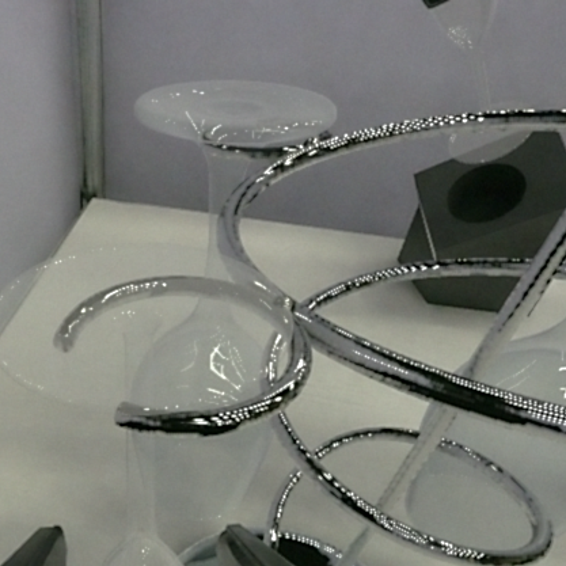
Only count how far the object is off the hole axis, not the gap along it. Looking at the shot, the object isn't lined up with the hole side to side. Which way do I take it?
Left
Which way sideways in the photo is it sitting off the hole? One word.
right
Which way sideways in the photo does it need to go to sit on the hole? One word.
left
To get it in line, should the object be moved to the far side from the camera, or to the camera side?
To the camera side, 11.5 mm.
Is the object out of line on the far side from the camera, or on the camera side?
On the far side from the camera, 11.5 mm.
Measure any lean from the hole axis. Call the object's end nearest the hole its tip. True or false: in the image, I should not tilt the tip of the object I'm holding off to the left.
False
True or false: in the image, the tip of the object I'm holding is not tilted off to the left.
True
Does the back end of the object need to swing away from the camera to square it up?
No
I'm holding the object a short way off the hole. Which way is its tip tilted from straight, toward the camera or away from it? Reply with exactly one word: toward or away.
toward
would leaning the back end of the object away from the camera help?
no
